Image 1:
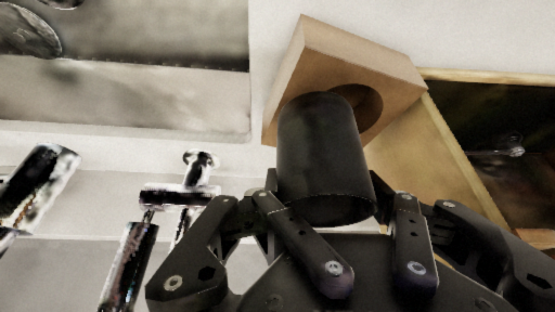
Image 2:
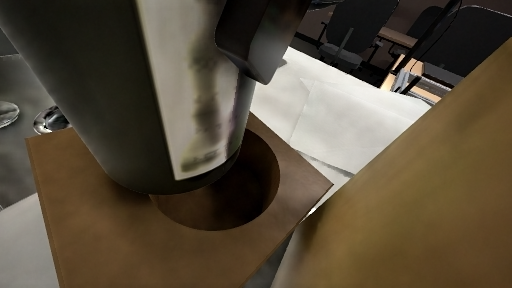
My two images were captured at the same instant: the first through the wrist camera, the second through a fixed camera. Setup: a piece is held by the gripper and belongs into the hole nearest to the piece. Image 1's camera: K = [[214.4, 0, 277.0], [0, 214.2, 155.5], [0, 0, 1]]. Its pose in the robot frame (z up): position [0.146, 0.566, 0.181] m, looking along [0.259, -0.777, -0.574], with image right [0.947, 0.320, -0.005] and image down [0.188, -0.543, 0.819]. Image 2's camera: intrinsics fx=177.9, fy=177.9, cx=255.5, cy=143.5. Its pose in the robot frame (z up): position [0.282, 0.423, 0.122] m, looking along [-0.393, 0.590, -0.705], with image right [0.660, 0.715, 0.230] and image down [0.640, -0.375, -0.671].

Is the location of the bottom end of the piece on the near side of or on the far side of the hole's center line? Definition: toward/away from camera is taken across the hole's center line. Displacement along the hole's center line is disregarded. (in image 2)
Far side

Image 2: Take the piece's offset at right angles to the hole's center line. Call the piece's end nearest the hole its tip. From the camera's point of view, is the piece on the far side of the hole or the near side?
The far side

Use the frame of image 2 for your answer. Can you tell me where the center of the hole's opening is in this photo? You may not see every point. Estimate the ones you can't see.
(219, 163)

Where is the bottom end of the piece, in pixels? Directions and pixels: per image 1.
(314, 119)

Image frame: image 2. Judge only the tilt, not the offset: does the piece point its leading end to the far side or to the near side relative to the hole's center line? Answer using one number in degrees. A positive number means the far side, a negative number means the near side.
0

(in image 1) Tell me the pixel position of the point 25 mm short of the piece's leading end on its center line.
(316, 142)

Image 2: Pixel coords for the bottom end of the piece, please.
(178, 140)

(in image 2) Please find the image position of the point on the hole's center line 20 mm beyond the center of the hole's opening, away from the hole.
(223, 135)

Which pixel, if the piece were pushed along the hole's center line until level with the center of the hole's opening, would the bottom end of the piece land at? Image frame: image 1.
(313, 118)

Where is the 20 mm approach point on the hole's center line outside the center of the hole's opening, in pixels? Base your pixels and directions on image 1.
(346, 133)

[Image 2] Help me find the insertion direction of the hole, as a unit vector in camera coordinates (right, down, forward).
[-0.23, 0.67, 0.70]

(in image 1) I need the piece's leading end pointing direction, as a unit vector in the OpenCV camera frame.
[0.01, -0.83, 0.56]

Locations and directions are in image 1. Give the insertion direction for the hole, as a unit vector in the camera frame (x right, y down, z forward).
[0.00, -0.82, 0.57]

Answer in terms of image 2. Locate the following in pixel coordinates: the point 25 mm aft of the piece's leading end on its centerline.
(173, 99)

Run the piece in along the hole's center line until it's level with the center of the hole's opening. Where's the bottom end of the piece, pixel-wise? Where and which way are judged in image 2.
(179, 142)

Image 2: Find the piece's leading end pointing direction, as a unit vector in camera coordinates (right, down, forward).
[-0.22, 0.67, 0.71]

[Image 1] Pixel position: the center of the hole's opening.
(342, 116)
